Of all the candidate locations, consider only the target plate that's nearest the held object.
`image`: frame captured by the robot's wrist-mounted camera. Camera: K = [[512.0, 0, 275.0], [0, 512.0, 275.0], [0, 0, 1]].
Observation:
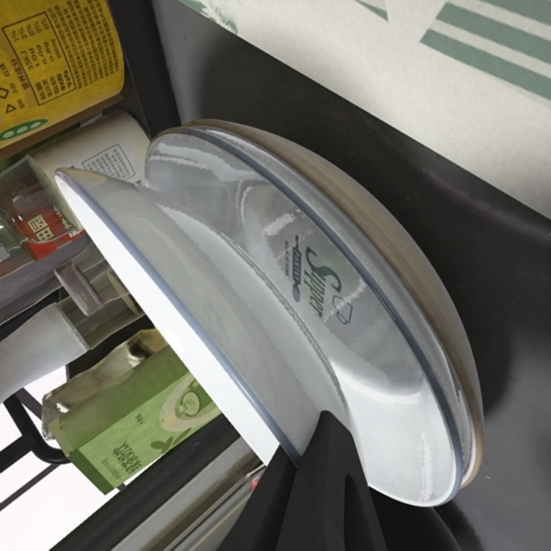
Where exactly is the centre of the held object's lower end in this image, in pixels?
(262, 316)

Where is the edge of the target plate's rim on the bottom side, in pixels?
(405, 500)

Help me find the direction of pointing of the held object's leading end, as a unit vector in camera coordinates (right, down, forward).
[0.76, -0.59, 0.28]

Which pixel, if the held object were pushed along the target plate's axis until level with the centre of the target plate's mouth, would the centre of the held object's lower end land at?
(281, 301)

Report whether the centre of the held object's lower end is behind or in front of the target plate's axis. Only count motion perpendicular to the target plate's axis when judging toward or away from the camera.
in front

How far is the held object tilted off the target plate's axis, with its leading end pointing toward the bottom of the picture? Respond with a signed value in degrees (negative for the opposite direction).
0

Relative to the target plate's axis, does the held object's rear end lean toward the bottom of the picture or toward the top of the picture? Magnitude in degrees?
0°

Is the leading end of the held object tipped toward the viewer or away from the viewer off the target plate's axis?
toward
